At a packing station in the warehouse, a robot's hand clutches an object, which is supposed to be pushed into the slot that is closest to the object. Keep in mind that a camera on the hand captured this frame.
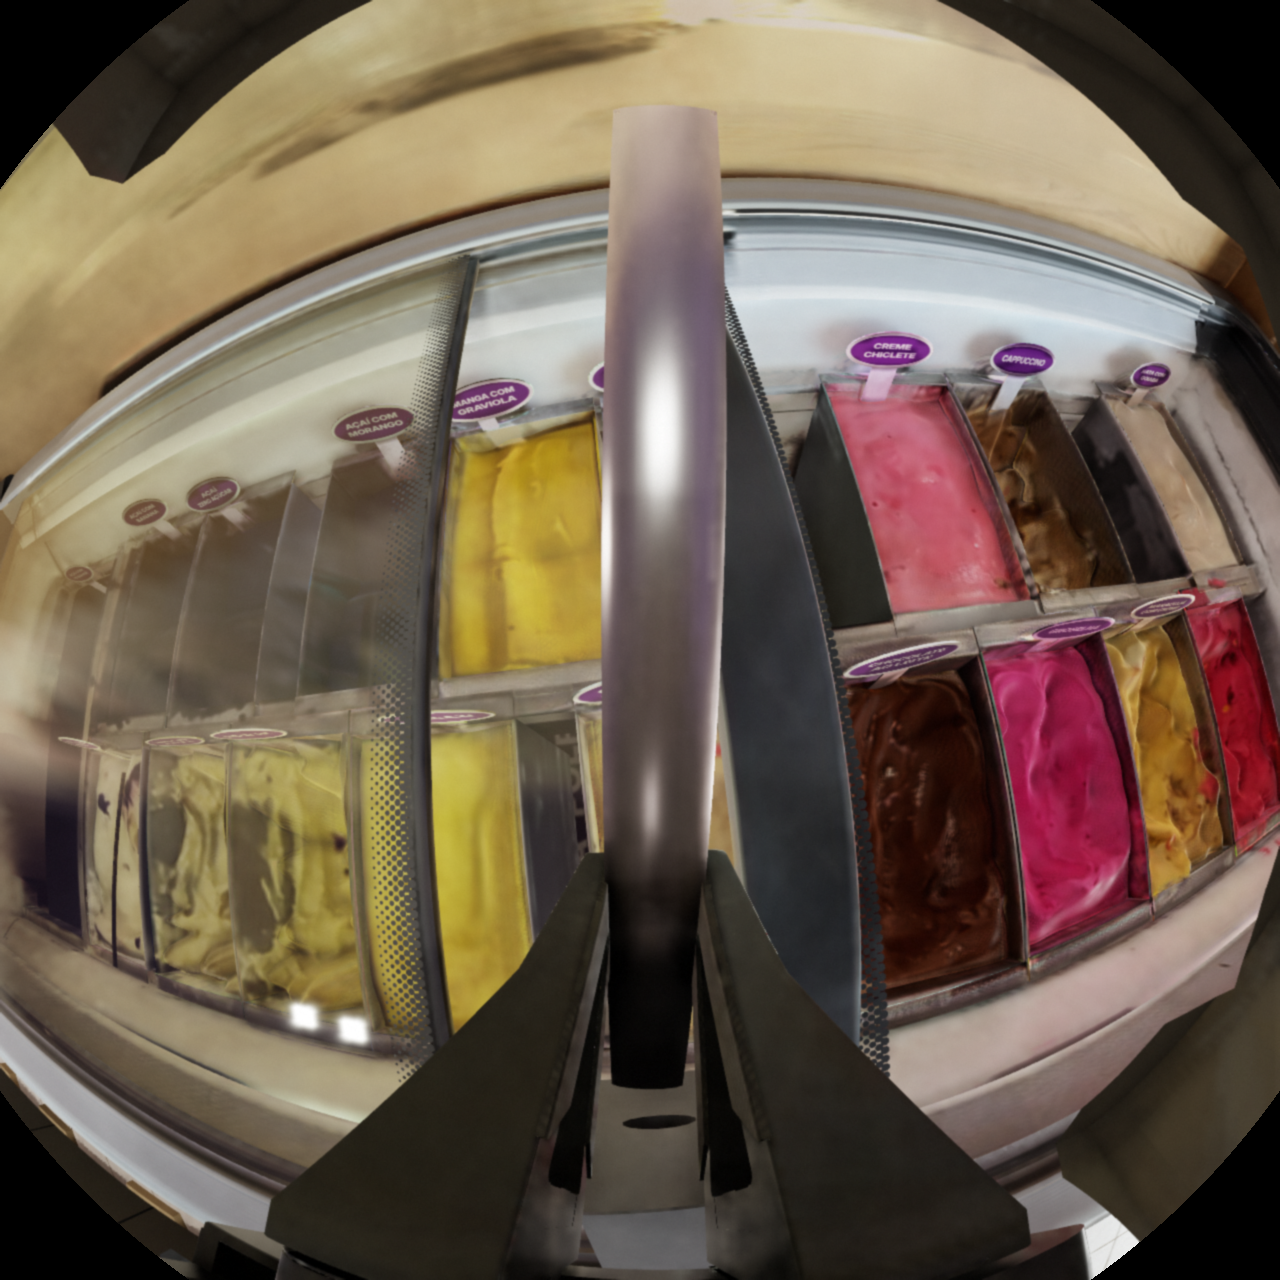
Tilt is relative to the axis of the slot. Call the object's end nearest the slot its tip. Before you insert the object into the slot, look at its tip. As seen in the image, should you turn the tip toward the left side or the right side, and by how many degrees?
The right side, 7 degrees
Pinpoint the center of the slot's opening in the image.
(659, 1122)
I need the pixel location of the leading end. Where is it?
(647, 1084)
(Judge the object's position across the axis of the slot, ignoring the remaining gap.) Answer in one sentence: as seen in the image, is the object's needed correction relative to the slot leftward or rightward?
Its needed correction is rightward.
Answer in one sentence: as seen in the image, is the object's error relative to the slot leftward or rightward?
Its error is leftward.
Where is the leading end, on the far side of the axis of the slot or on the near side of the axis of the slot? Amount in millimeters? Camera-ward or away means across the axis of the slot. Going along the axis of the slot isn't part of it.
5.4 mm to the near side
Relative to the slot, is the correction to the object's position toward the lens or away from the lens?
Away from the lens
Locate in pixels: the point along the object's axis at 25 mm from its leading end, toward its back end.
(649, 1025)
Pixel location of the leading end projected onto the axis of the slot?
(648, 1070)
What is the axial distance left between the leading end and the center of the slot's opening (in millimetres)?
20.1
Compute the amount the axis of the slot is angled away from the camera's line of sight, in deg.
44
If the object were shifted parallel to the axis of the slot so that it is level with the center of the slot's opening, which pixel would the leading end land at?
(658, 1136)
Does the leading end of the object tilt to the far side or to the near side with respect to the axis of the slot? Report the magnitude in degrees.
18° to the far side
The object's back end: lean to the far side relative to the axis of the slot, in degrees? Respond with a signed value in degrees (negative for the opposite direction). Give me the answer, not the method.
-18
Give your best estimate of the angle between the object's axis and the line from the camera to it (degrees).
31
